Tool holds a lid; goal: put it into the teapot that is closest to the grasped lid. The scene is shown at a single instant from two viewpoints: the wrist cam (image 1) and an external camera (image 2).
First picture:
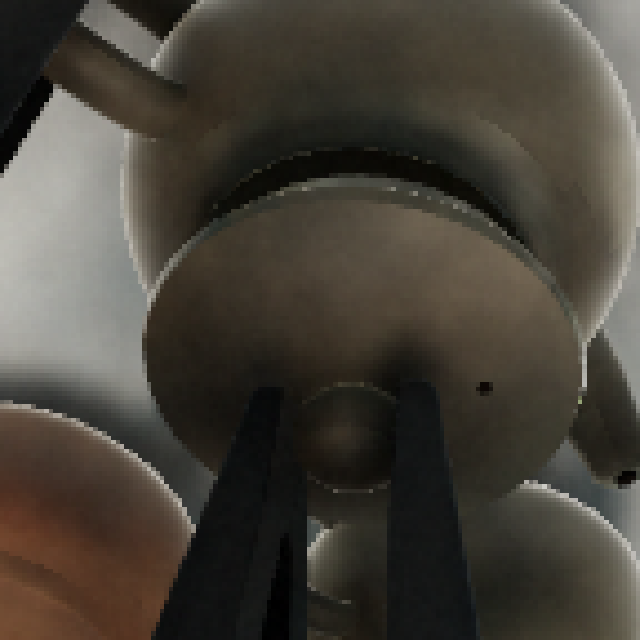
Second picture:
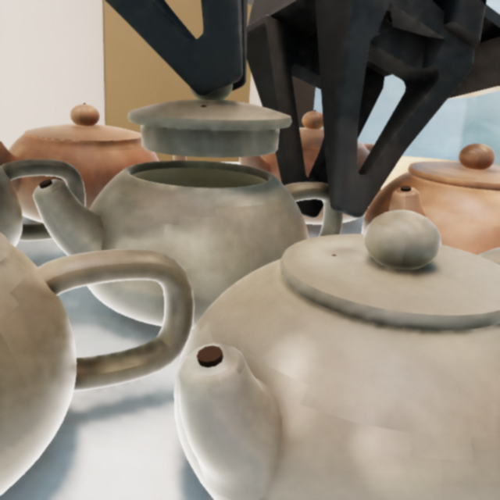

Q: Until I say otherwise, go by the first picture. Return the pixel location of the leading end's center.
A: [368, 323]
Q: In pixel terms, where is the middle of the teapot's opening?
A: [363, 302]
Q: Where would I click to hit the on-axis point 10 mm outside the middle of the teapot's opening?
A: [355, 352]
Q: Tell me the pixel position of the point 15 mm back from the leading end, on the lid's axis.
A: [356, 410]
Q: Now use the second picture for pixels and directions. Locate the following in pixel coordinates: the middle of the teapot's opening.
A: [200, 173]
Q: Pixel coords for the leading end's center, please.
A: [210, 148]
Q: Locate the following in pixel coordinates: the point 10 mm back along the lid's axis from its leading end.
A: [210, 116]
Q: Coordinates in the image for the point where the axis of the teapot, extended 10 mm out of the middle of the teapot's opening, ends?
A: [201, 143]
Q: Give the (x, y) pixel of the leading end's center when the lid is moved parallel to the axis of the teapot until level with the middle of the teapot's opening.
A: [209, 175]
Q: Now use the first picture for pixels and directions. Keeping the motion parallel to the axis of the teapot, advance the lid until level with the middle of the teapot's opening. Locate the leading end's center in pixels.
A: [374, 279]
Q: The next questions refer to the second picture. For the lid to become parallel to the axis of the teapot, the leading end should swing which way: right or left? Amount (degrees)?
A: 1° left
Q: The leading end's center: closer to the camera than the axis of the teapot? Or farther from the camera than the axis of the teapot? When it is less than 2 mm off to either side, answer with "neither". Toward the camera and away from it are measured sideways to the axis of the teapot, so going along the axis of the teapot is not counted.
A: Closer
